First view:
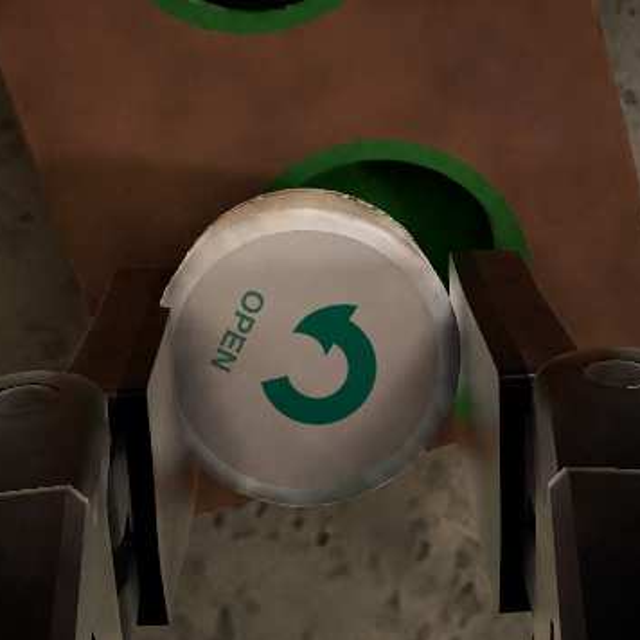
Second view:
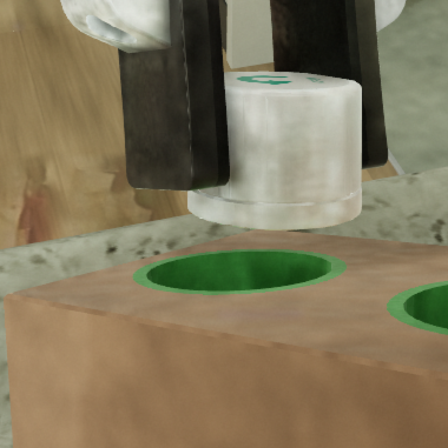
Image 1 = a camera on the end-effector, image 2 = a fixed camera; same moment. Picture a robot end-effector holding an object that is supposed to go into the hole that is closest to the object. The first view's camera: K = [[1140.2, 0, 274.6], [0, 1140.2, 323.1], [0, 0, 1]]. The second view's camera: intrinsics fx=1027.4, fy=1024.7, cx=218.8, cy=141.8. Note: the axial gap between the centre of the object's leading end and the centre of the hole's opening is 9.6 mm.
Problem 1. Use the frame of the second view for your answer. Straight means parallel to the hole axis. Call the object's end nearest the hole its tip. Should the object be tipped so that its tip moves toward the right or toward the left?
Its tip should move toward the right.
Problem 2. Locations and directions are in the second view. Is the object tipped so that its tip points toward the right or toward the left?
Its tip points toward the left.
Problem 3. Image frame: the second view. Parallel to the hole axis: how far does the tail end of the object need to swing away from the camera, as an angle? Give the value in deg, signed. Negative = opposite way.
+5
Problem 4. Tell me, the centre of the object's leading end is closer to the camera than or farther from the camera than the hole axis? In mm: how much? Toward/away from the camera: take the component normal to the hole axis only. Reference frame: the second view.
farther, 5.9 mm
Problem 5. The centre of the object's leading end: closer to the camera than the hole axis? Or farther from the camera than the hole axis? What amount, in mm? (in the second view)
farther, 5.9 mm
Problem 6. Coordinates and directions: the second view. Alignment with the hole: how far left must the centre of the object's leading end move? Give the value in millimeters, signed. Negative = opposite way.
+6.5
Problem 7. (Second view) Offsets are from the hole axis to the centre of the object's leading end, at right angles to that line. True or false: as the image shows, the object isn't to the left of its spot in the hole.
True
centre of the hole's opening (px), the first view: (377, 287)
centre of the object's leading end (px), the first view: (305, 319)
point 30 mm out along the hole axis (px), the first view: (392, 366)
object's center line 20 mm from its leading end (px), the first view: (302, 354)
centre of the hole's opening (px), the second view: (239, 269)
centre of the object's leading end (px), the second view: (274, 208)
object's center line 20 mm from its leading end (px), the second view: (277, 96)
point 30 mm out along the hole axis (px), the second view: (231, 96)
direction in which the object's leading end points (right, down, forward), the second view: [-0.02, 0.98, 0.18]
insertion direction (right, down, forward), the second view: [0.05, 1.00, 0.09]
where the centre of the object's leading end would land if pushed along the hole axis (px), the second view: (276, 261)
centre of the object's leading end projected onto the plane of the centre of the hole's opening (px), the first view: (306, 297)
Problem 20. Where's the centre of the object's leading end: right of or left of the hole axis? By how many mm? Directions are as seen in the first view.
left, 8.8 mm
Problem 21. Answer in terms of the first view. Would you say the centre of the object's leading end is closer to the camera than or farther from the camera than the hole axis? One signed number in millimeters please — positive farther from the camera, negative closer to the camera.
+0.6
